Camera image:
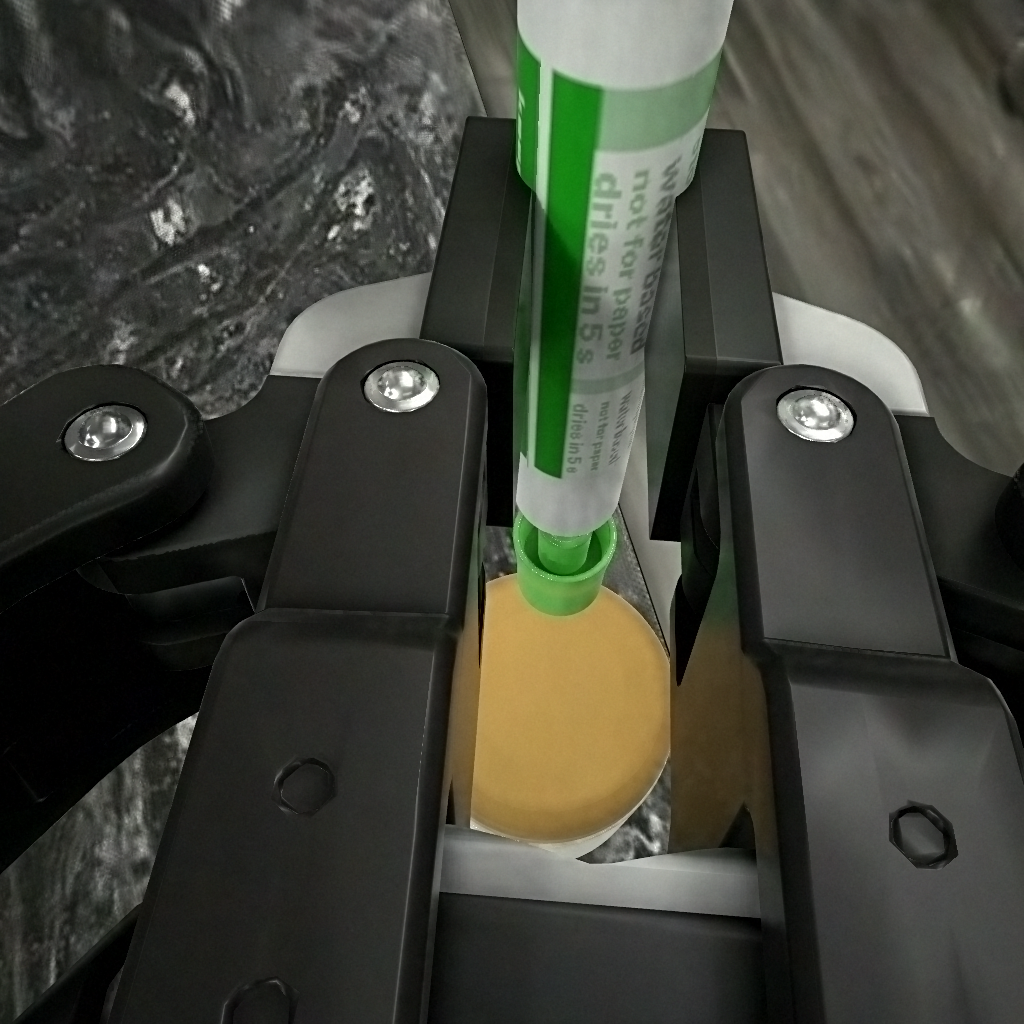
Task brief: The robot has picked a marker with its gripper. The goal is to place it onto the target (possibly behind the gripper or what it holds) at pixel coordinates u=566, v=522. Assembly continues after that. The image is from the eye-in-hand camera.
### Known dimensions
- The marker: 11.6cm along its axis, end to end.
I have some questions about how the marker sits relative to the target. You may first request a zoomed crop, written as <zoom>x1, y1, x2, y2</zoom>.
<zoom>410, 330, 670, 590</zoom>
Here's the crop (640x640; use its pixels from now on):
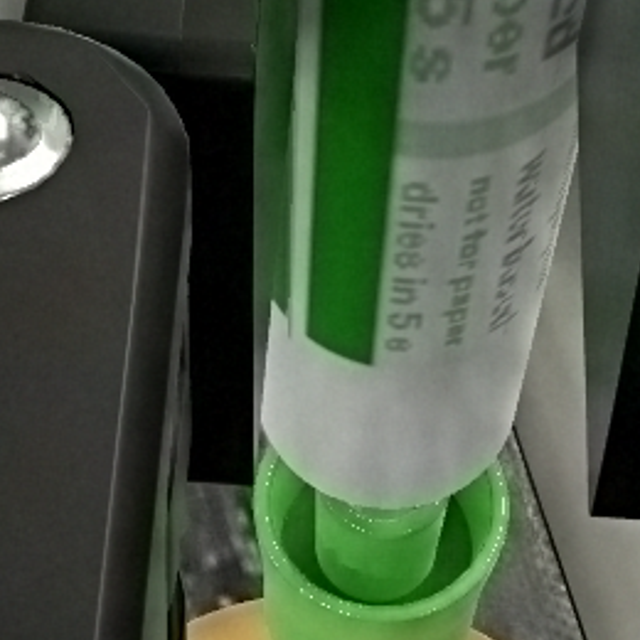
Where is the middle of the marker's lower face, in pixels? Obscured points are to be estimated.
(385, 396)
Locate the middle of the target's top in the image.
(384, 474)
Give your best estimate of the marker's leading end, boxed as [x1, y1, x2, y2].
[256, 285, 514, 513]
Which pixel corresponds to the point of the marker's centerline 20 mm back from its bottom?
(404, 232)
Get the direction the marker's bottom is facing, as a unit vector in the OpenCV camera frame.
[0.00, 0.45, 0.89]
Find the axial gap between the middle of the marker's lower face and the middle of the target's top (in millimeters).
13.1
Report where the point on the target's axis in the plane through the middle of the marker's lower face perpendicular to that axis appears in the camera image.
(393, 395)
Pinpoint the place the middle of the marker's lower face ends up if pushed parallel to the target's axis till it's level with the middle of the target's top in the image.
(377, 475)
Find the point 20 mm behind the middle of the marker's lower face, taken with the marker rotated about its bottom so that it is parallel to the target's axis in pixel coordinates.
(401, 246)
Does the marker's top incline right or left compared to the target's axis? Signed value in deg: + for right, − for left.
0
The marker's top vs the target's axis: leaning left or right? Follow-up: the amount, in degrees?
0 degrees
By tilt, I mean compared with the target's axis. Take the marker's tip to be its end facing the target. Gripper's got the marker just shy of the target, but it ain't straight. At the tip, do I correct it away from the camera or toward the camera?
Away
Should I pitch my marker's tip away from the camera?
Yes.
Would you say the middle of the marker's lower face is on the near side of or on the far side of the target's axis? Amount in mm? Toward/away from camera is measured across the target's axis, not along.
0.1 mm to the near side
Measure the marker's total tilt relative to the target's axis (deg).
3
